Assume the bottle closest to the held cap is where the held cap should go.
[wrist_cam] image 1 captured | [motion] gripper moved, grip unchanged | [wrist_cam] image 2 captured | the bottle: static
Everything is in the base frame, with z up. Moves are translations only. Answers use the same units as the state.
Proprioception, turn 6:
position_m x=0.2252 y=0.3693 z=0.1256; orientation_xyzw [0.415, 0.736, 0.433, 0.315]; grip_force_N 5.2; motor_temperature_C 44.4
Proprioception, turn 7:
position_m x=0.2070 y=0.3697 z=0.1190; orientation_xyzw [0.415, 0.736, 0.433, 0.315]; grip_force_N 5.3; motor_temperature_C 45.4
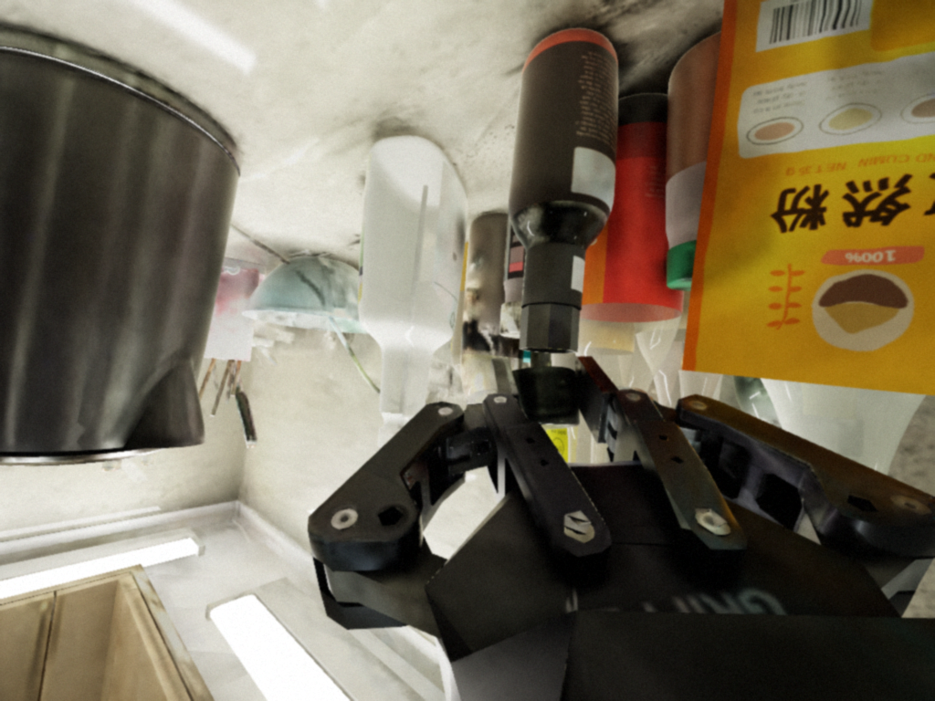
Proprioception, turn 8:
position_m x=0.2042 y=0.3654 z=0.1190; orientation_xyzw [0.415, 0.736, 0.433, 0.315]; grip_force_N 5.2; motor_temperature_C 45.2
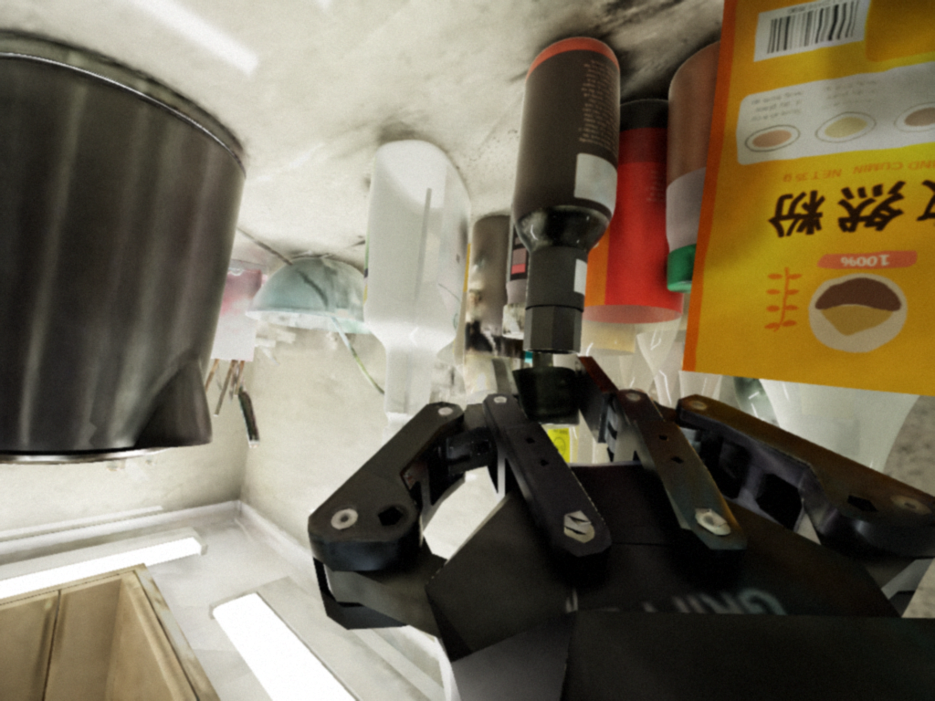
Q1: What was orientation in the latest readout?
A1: [0.415, 0.736, 0.433, 0.315]
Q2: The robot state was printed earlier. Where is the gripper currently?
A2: x=0.2042 y=0.3654 z=0.1190
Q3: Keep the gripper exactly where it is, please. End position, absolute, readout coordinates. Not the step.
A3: x=0.2042 y=0.3654 z=0.1190
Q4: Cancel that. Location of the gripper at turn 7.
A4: x=0.2070 y=0.3697 z=0.1190
